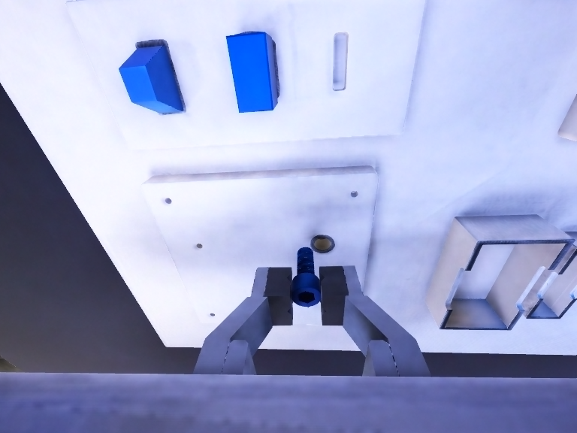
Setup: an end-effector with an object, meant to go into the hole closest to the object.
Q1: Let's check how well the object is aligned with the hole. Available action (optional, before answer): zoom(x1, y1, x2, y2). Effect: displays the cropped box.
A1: zoom(250, 210, 350, 310)
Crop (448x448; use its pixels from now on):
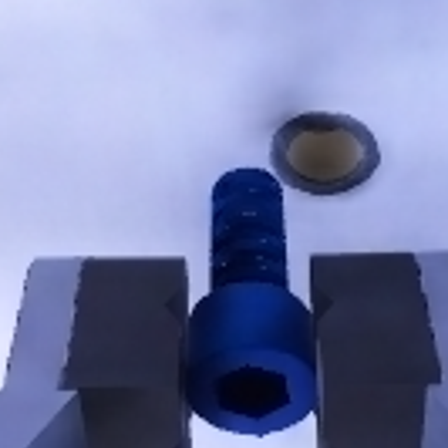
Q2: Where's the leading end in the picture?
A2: (246, 191)
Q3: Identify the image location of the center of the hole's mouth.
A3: (324, 155)
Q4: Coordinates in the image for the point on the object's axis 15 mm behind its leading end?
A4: (249, 288)
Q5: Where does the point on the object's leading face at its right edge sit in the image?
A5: (282, 190)
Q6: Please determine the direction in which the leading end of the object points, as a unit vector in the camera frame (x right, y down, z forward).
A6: [0.04, -0.53, 0.85]
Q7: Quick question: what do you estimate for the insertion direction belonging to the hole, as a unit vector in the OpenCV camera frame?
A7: [0.06, -0.54, 0.84]
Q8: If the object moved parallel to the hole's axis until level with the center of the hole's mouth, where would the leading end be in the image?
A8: (246, 152)
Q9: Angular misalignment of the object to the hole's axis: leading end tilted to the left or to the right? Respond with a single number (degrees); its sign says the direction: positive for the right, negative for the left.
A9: -1
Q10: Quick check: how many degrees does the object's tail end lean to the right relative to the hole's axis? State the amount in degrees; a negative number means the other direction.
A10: 1
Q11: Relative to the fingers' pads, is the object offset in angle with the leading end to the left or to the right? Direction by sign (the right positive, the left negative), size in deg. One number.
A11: 0
